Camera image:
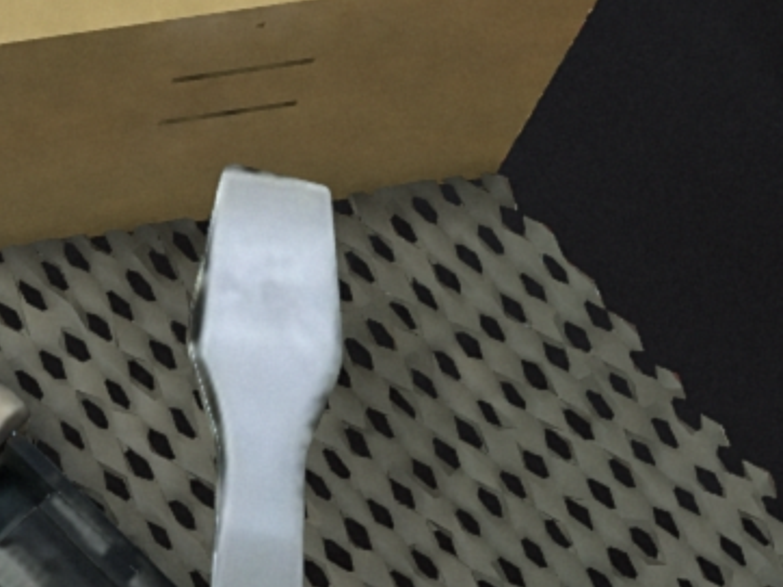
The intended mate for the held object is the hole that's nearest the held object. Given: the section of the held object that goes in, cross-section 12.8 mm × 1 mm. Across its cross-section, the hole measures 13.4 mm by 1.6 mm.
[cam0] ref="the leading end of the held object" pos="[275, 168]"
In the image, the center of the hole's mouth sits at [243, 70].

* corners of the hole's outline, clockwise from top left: [171, 78], [316, 57], [314, 62], [169, 83]
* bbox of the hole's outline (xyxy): [169, 57, 316, 83]
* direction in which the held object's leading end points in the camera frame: [0.04, -0.94, 0.33]
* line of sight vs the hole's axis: 73 degrees
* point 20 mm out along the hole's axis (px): [285, 281]
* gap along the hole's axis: 10.6 mm
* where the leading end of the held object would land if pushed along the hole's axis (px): [253, 57]
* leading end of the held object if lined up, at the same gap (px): [265, 181]

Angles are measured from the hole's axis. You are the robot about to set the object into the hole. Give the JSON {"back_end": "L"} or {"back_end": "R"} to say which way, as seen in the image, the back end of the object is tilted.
{"back_end": "L"}

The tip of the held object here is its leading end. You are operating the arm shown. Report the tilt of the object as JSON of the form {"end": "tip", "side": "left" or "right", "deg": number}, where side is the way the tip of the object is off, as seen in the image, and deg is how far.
{"end": "tip", "side": "right", "deg": 13}

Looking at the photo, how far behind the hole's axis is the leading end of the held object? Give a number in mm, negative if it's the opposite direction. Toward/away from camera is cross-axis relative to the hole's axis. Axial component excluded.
-3.5

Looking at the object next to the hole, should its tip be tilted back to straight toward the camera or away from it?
Its tip should be tilted back toward the camera.

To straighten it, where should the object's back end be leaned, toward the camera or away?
It should be leaned away from the camera.

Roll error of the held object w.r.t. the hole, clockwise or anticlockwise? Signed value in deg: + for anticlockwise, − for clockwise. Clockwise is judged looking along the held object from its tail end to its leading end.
-7

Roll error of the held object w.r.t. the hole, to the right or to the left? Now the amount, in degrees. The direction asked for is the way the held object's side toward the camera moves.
7 degrees right
